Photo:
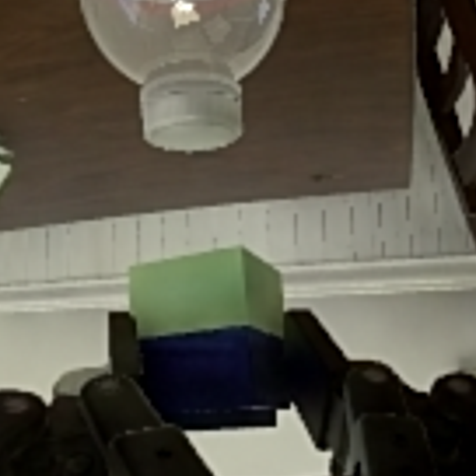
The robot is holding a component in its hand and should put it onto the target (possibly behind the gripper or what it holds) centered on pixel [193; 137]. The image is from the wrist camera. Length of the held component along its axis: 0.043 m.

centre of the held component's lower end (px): [207, 268]
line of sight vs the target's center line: 71°
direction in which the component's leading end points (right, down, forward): [-0.03, -0.98, 0.19]
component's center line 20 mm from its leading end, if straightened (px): [210, 343]
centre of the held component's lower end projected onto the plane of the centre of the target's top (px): [201, 136]
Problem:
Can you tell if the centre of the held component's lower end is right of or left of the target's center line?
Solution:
right
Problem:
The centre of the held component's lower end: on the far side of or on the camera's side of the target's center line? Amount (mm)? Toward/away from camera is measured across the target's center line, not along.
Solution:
Unclear from this view: probably between 9 mm to the camera's side and 4 mm to the far side. A closer look or another angle would help.
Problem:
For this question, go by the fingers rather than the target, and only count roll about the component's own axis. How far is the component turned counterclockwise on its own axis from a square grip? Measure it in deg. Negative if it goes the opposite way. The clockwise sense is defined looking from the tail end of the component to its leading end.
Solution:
33
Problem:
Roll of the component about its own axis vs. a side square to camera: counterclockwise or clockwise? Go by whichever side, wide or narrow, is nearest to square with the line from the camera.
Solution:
counterclockwise
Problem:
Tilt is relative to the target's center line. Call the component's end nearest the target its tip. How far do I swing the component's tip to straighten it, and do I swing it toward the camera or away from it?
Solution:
7°, toward the camera
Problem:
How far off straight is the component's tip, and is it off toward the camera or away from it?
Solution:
7°, away from the camera
